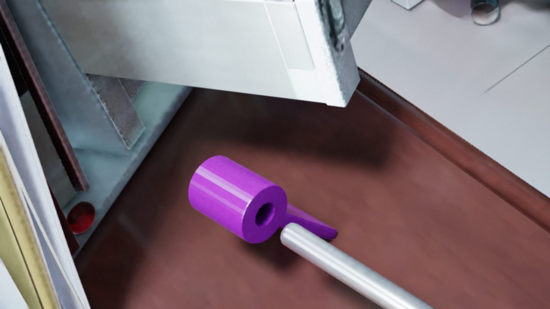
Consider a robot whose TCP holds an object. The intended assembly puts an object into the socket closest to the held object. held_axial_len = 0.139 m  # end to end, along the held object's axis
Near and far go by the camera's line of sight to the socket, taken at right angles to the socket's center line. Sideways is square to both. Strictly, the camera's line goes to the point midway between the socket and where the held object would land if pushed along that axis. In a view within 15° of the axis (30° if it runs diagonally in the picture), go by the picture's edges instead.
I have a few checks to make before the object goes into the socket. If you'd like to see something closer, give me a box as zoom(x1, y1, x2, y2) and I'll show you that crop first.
zoom(230, 159, 380, 309)
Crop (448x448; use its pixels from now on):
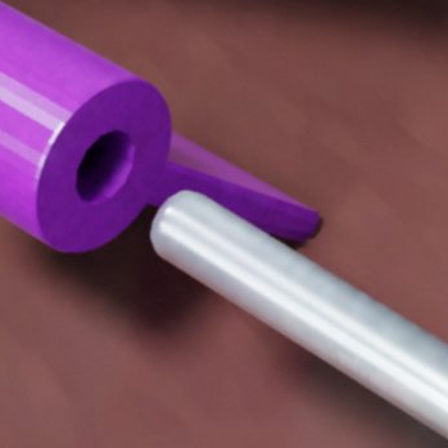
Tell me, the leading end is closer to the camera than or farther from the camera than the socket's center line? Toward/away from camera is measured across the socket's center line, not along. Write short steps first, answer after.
Leading end at (165, 215), socket at (105, 167)
Gap along the axis ≈ 13.5 mm
Pushed straight in, it lands at (95, 174)
Its miss has a component of 5.1 px closer to the camera
Scale that way ≈ 4.36 px/mm
Offset = 5.1 / 4.36 = 1.2 mm
Final answer: Closer
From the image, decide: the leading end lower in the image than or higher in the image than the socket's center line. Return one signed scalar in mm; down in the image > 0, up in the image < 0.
+1.5
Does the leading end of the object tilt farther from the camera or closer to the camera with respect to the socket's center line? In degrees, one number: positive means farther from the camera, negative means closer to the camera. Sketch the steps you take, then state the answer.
Leading end at (165, 215)
30 mm back along its center line: (343, 326)
If it were straight, that would be at (335, 315)
The difference has a component of 13.8 px farther from the camera
At about 4.01 px/mm, that's 13.8 / 4.01 = 3.4 mm
Its back end leans asin(3.4 / 30) = 7° that way, so its leading end points closer to the camera
Final answer: -7
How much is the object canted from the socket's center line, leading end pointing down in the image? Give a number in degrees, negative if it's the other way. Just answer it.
-1
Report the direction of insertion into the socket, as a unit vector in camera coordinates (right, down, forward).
[-0.70, -0.36, 0.61]
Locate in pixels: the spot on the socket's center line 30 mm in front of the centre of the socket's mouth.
(266, 261)
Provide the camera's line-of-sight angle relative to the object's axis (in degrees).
62°
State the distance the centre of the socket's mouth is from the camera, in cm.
33.5 cm
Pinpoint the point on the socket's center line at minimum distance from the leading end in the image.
(175, 208)
